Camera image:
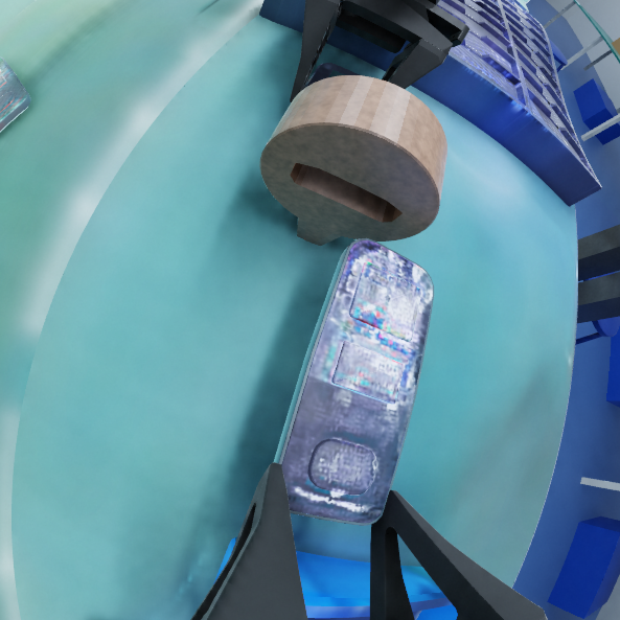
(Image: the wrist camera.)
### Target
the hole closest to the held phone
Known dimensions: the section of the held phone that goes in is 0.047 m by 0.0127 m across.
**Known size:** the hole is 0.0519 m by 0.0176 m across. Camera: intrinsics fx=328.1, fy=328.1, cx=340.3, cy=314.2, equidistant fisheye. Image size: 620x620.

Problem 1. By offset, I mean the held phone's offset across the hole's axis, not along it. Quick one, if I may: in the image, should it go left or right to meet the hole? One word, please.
left

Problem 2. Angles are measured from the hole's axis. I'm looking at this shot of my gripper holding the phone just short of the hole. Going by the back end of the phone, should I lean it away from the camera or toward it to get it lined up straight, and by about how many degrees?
Away from the camera, 7°

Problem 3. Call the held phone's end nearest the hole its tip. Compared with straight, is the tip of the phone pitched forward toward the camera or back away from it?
The tip is pitched back away from the camera.

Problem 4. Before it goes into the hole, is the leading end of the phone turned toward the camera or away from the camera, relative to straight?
away

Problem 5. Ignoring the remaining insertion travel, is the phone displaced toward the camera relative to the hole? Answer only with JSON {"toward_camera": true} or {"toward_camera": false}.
{"toward_camera": false}

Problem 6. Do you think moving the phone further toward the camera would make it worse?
No

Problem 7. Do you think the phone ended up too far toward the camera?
No
